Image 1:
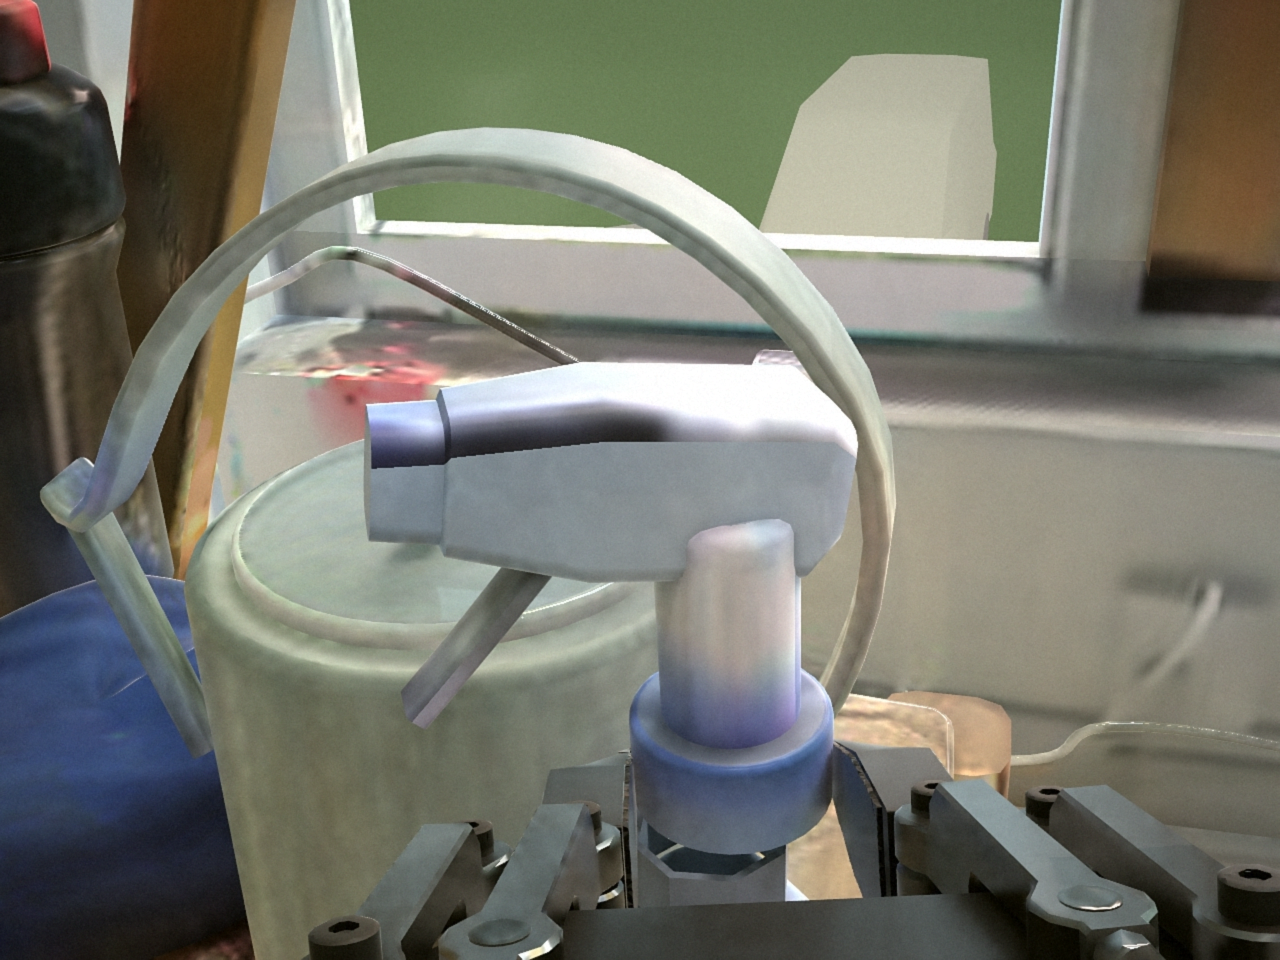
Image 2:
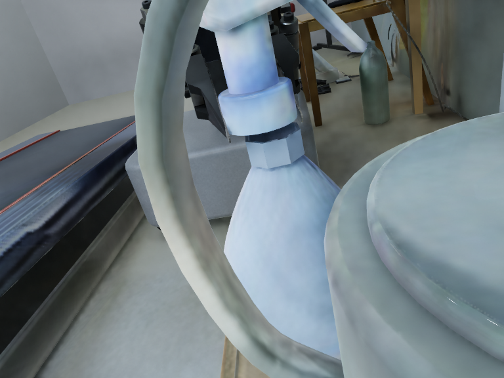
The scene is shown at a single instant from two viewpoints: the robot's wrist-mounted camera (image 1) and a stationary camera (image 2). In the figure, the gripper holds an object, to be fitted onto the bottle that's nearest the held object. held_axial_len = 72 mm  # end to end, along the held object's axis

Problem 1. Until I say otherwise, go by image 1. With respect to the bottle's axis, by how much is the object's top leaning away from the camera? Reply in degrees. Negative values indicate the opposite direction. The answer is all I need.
-1
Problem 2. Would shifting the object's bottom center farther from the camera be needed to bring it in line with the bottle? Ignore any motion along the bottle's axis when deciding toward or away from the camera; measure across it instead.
No
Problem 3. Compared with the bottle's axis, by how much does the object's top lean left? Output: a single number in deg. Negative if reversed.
1
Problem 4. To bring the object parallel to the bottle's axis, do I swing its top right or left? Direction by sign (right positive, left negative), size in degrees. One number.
1
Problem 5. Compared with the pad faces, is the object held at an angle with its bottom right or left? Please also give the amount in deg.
0°
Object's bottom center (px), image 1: (732, 785)
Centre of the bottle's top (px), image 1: (710, 826)
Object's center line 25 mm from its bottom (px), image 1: (729, 657)
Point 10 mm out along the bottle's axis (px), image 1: (709, 777)
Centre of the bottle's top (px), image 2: (271, 131)
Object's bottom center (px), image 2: (261, 122)
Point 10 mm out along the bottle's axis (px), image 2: (267, 111)
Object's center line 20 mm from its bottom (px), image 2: (252, 77)
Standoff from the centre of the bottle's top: 6.4 mm
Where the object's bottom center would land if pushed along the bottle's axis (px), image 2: (264, 135)
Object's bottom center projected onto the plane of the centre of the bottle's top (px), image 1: (732, 816)
